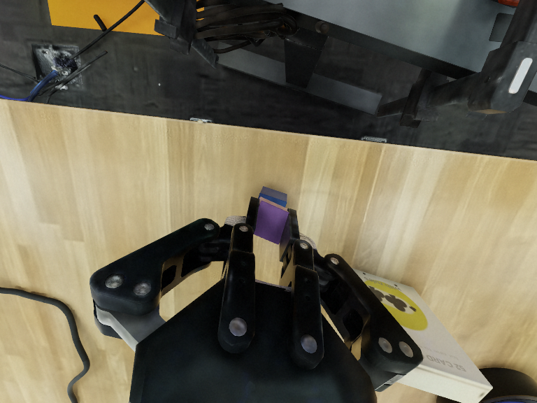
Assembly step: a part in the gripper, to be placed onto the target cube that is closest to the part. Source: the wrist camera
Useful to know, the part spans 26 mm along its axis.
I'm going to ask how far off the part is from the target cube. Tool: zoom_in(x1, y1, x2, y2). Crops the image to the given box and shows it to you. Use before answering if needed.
zoom_in(210, 160, 310, 260)
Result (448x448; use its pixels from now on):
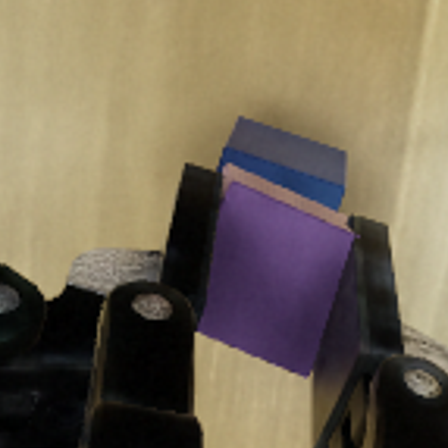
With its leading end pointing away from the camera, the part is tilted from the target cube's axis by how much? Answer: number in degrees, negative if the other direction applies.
12.5
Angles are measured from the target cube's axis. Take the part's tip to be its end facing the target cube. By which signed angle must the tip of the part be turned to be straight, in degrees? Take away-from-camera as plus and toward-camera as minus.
-12.5°
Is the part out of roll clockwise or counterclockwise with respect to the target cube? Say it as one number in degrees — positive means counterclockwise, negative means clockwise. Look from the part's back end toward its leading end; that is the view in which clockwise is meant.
-6.6
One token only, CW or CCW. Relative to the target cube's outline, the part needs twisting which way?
CCW
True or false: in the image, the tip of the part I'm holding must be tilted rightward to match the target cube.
True
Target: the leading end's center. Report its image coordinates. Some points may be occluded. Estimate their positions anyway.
(259, 250)
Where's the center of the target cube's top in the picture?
(265, 224)
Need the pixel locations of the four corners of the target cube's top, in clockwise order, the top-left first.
(223, 145), (348, 187), (305, 300), (186, 259)
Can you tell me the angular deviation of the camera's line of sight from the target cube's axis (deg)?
21.2°
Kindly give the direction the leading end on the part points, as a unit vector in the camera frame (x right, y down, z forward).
[-0.07, -0.13, 0.99]
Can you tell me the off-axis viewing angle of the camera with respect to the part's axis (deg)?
12.3°
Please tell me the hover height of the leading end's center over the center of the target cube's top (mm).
12 mm
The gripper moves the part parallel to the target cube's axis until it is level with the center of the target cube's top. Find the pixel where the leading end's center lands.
(265, 228)
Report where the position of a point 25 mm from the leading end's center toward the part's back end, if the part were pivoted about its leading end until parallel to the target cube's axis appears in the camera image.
(245, 307)
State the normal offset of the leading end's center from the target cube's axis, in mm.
1 mm
